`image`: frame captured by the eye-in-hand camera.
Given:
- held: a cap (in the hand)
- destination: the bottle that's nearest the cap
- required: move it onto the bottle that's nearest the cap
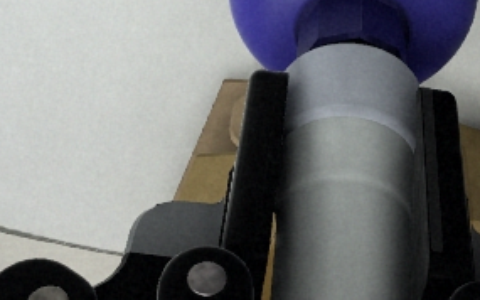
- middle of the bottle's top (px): (351, 75)
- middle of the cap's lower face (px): (349, 92)
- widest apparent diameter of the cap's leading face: 142 px
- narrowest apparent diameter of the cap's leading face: 97 px
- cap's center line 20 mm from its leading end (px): (344, 187)
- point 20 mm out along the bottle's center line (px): (350, 160)
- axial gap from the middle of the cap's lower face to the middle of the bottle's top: 1.2 mm
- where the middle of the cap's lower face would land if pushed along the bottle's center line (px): (349, 87)
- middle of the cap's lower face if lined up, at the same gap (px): (351, 79)

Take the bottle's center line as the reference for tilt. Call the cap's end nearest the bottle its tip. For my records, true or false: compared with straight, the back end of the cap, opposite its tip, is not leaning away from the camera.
False

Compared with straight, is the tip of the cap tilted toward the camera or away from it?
The tip is tilted 5.3° toward the camera.

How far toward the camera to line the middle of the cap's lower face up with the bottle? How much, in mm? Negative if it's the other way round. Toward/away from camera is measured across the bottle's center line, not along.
3.0

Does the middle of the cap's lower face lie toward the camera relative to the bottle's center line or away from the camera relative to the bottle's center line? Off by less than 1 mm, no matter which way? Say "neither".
away
